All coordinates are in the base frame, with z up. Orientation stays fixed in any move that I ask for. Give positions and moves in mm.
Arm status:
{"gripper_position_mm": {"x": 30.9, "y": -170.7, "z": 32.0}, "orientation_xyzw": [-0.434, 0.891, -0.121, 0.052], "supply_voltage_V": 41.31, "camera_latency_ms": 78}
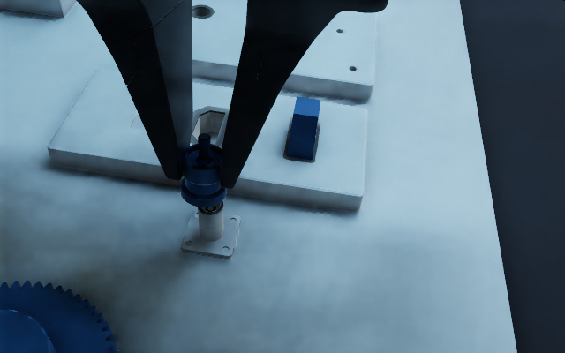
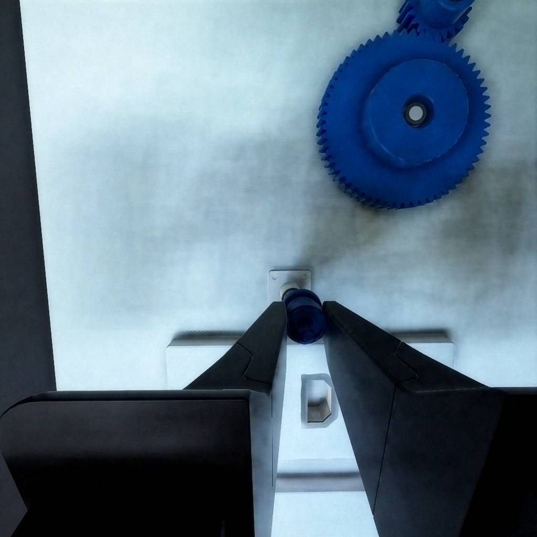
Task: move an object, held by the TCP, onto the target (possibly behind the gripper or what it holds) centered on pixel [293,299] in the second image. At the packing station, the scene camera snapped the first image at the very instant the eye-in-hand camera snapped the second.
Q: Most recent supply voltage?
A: 41.31 V
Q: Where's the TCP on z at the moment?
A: 32.0
